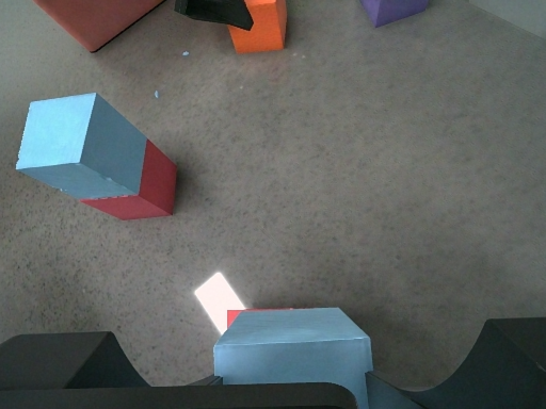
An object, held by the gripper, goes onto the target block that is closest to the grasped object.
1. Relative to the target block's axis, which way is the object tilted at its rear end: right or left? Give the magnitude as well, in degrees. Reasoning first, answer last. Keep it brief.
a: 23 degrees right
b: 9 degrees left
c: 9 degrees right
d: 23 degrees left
Leading end at [291, 361]
20 mm back along its center line: [292, 376]
If it were straight, that would be at [286, 368]
The difference has a component of 5.6 px right
At about 1.86 px/mm, that's 5.6 / 1.86 = 3.0 mm
Its rear end leans asin(3.0 / 20) = 9° that way, so its leading end points left
So: c
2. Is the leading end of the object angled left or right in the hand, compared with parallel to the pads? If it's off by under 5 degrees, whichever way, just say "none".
none
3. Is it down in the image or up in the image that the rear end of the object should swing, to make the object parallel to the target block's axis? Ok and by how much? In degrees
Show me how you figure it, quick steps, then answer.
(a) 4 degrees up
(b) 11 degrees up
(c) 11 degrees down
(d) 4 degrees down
Leading end at [291, 361]
20 mm back along its center line: [292, 376]
If it were straight, that would be at [286, 368]
The difference has a component of 8.0 px down in the image
At about 2.14 px/mm, that's 8.0 / 2.14 = 3.7 mm
Its rear end leans asin(3.7 / 20) = 11° that way, so its leading end points up in the image
So: b
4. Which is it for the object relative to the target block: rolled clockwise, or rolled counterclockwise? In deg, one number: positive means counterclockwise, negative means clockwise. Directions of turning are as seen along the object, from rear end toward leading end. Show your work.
Across its leading end, its midline runs from [239, 363] to [342, 359]
Matched to the target block, that would run from [239, 363] to [342, 359]
So it's rolled about 0°
So: 0
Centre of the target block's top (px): [269, 357]
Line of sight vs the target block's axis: 14 degrees
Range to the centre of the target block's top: 21.0 cm
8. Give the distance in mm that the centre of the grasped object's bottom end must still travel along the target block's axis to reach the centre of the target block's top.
Can't tell exactly when looking along the axis: probably 6 to 28 mm. A side view would help.
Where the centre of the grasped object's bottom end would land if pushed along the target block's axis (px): [293, 357]
